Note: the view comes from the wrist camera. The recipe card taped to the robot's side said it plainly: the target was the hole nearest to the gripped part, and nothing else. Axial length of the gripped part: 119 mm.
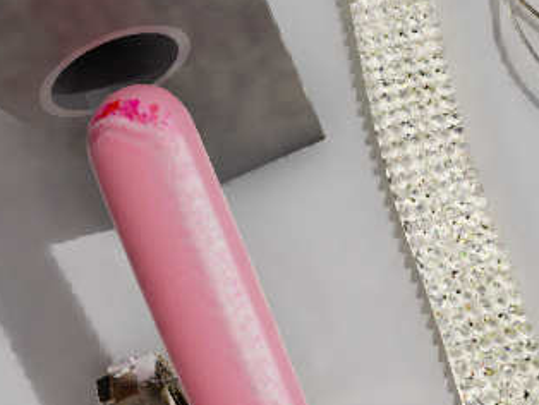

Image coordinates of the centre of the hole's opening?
(114,72)
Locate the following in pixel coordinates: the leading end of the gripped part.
(120,91)
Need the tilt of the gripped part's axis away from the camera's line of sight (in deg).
73
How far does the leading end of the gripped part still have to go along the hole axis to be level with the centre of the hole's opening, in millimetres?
0.9 mm
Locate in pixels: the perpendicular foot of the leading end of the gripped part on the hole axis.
(116,78)
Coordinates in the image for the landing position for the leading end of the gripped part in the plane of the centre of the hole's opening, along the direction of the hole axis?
(118,85)
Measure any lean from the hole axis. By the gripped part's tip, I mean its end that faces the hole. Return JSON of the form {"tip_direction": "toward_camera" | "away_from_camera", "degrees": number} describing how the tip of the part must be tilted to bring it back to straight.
{"tip_direction": "away_from_camera", "degrees": 12}
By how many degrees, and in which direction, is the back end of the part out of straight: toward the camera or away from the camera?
12°, away from the camera
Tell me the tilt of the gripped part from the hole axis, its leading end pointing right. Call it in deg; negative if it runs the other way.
-1
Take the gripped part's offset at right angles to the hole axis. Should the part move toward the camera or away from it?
toward
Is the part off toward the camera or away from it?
away
